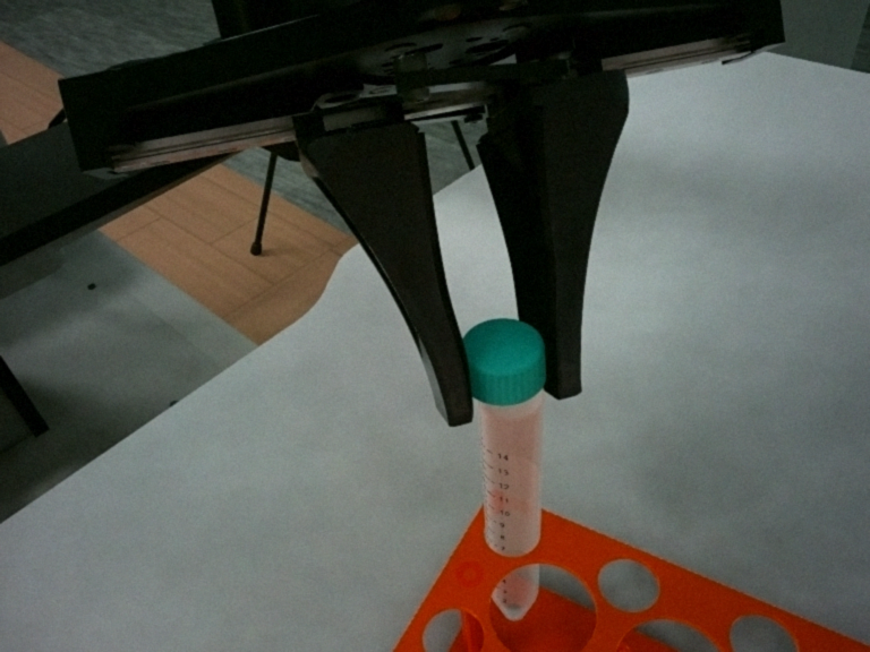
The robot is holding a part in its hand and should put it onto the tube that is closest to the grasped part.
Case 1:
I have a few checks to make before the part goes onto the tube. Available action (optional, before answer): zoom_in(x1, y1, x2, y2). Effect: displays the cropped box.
zoom_in(440, 290, 600, 450)
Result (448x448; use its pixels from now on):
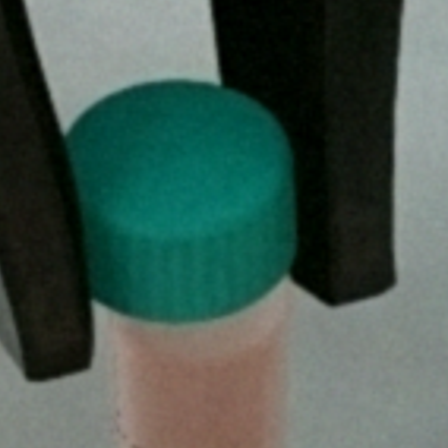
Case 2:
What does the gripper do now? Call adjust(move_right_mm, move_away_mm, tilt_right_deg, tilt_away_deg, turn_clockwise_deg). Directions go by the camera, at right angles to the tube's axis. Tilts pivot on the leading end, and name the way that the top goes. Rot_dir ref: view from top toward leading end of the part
adjust(1.8, -4.2, 0, -1, 0)
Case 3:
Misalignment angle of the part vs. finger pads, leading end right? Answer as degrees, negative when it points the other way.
0
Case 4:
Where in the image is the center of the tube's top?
(198, 294)
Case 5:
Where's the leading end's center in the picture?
(176, 238)
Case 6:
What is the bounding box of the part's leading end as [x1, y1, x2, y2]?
[58, 157, 296, 325]
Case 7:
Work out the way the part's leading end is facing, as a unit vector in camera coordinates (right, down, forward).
[0.08, 0.75, 0.65]
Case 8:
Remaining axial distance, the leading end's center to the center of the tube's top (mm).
3 mm
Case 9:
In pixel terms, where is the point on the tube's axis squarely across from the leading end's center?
(197, 272)
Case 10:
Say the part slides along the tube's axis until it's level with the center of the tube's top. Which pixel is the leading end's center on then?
(177, 259)
